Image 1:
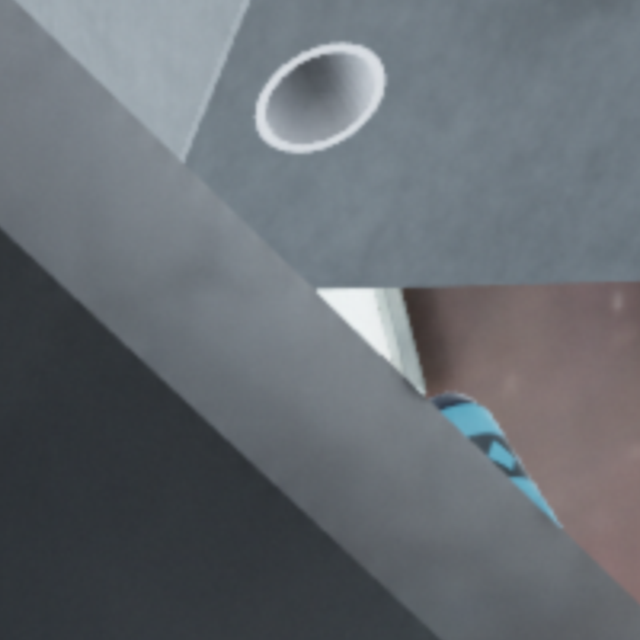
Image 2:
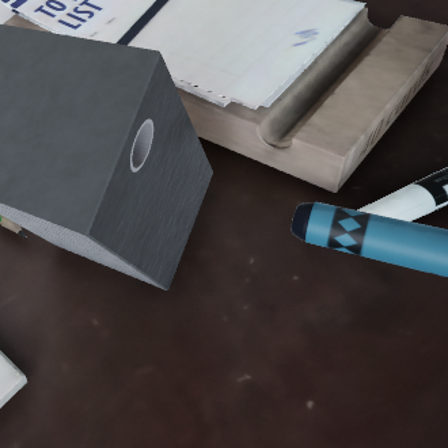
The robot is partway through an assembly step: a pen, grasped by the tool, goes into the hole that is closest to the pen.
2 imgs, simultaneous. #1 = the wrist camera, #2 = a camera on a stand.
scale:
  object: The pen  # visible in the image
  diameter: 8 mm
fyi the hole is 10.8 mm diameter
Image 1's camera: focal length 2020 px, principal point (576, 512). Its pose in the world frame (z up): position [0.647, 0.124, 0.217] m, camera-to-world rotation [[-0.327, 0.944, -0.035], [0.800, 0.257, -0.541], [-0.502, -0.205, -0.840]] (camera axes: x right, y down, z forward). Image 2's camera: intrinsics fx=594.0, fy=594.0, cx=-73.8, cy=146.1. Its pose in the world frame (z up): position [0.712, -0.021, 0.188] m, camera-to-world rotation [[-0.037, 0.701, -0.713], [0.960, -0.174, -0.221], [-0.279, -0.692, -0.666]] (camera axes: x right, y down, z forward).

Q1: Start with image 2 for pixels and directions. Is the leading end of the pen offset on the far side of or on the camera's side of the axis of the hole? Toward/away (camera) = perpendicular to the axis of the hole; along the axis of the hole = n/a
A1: Camera's side

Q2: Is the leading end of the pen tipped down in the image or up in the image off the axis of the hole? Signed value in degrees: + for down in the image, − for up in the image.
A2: 4

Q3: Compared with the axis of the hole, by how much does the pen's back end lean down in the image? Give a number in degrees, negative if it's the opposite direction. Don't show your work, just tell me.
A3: -4
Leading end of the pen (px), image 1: (434, 413)
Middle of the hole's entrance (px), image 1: (321, 99)
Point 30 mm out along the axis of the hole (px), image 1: (465, 336)
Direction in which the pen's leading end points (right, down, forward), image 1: [-0.46, -0.71, 0.53]
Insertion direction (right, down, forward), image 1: [-0.46, -0.76, 0.46]
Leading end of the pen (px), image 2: (292, 218)
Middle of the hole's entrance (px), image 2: (142, 145)
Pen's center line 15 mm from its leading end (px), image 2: (388, 240)
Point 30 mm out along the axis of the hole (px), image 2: (288, 185)
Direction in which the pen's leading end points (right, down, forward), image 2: [-0.76, -0.19, 0.62]
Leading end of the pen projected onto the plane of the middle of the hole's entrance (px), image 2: (130, 169)
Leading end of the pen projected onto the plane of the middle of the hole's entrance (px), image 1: (282, 153)

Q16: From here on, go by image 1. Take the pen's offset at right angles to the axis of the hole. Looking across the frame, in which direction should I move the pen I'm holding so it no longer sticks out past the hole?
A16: To the right.

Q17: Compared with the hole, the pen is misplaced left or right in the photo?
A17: Left
